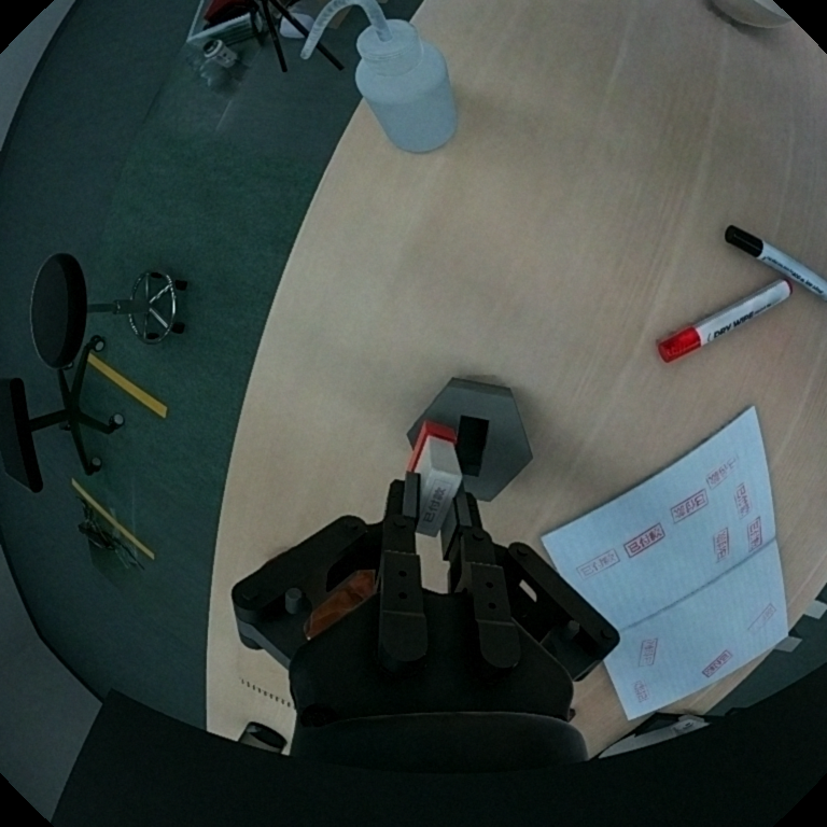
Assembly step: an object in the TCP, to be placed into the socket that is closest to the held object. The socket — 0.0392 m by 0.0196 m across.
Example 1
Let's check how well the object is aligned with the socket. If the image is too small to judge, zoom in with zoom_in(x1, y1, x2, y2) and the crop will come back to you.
zoom_in(360, 320, 570, 530)
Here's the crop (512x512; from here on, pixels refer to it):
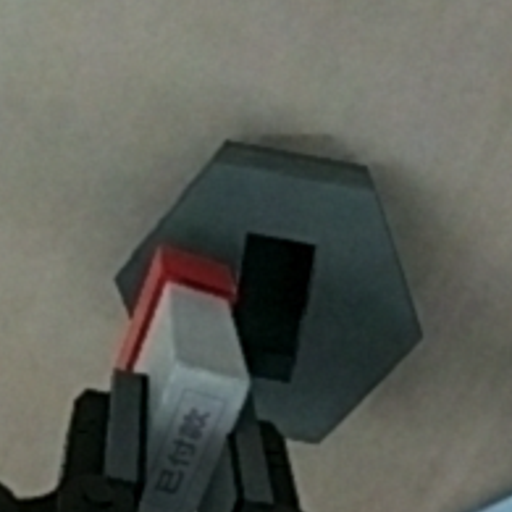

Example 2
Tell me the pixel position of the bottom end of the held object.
(168, 323)

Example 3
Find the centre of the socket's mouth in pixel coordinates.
(269, 309)

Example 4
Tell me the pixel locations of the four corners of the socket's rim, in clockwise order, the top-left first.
(245, 231), (320, 245), (291, 384), (219, 370)

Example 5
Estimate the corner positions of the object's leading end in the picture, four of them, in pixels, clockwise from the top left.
(159, 243), (229, 266), (177, 397), (110, 376)

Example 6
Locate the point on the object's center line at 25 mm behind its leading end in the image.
(172, 363)

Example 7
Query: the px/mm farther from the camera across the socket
3.6

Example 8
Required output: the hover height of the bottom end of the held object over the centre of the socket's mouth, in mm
12.9

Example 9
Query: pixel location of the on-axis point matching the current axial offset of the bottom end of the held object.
(266, 325)

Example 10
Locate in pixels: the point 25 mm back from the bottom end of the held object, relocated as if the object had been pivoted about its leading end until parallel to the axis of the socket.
(152, 359)

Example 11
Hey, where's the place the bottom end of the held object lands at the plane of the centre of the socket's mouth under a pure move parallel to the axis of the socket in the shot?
(175, 307)

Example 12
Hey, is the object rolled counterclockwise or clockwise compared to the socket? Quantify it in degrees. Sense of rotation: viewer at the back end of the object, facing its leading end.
11° clockwise

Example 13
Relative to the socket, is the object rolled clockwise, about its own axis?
yes

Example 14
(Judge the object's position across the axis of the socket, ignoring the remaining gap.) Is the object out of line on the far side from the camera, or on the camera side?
On the far side from the camera, 6.6 mm.

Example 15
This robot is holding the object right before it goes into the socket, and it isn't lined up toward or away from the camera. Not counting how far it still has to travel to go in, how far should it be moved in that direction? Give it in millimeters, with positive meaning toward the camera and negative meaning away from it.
+6.6 mm

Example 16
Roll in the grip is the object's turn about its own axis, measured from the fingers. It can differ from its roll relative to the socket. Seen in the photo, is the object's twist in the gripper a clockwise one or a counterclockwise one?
It's a clockwise twist.

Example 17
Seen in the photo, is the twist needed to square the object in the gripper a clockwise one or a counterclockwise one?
It's a counterclockwise twist.

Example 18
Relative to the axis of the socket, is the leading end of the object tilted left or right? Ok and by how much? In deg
11° left

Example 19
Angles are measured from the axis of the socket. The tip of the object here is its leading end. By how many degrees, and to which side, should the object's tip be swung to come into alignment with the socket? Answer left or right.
11 degrees, right
